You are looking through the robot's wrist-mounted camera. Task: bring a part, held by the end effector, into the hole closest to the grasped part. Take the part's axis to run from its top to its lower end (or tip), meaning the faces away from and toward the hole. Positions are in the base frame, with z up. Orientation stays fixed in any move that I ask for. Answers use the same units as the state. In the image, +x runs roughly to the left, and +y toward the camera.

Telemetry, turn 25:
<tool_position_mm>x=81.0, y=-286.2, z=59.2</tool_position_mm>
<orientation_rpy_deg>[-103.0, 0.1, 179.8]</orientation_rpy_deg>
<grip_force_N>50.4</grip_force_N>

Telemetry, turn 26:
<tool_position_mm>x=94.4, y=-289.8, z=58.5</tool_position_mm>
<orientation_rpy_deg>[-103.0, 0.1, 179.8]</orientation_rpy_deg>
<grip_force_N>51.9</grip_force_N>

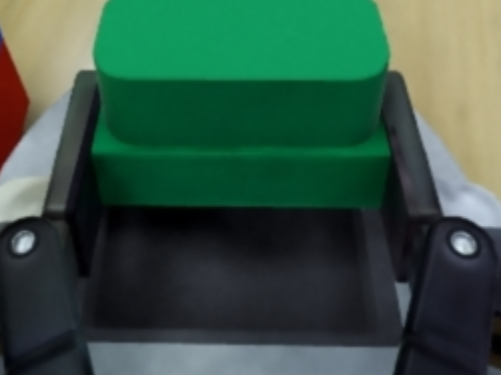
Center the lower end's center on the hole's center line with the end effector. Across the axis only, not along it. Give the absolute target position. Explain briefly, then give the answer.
Now at x=94.4, y=-289.8, z=58.5
Move by x=3.0, y=17.2, z=0.0
x: 94.4 + 3.0 = 97.4
y: -289.8 + 17.2 = -272.6
z: 58.5 + 0.0 = 58.5
Final answer: x=97.4, y=-272.6, z=58.5

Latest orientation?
[-103.0, 0.1, 179.8]

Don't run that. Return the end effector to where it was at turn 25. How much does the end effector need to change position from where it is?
x=-13.4, y=3.6, z=0.7
